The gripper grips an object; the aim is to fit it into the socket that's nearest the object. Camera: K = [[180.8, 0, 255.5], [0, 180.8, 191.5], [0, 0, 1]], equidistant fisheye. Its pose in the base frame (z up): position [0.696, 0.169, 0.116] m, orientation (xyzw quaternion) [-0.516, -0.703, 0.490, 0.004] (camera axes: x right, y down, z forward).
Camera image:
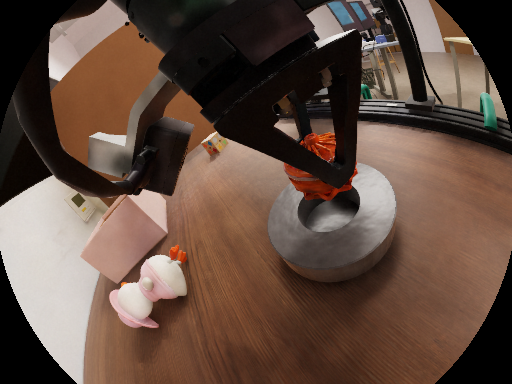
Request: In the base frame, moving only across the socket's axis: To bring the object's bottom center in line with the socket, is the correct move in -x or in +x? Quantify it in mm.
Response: 9 mm +x

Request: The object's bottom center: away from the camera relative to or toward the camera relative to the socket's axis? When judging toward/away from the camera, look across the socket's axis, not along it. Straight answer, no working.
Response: Away

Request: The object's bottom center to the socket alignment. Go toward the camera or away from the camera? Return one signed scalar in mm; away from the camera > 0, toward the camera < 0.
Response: -7

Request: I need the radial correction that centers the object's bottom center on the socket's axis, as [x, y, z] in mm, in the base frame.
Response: [9.3, -1.6, 0.0]

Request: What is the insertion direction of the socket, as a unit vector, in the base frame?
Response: [0.00, 0.00, -1.00]

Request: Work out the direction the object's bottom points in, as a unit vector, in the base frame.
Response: [0.02, -0.01, -1.00]

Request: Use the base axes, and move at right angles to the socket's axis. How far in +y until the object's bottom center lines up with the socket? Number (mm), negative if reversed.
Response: -2

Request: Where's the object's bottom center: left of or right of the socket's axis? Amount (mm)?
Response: 6 mm right

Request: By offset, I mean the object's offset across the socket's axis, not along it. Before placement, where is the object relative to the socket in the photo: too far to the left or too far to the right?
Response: It's too far to the right.

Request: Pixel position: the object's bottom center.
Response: (326, 177)

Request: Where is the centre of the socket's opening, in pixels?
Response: (327, 203)

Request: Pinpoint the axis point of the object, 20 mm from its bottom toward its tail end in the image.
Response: (318, 156)

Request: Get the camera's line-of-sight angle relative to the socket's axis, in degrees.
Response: 44

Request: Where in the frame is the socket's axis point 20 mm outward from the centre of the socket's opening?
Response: (320, 185)

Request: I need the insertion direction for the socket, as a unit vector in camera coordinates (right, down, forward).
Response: [0.50, 0.69, 0.52]

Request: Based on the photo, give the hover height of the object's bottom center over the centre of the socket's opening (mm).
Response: 19

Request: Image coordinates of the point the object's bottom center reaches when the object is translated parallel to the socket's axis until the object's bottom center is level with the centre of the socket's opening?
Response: (332, 195)

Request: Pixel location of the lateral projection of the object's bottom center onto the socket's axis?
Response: (321, 186)
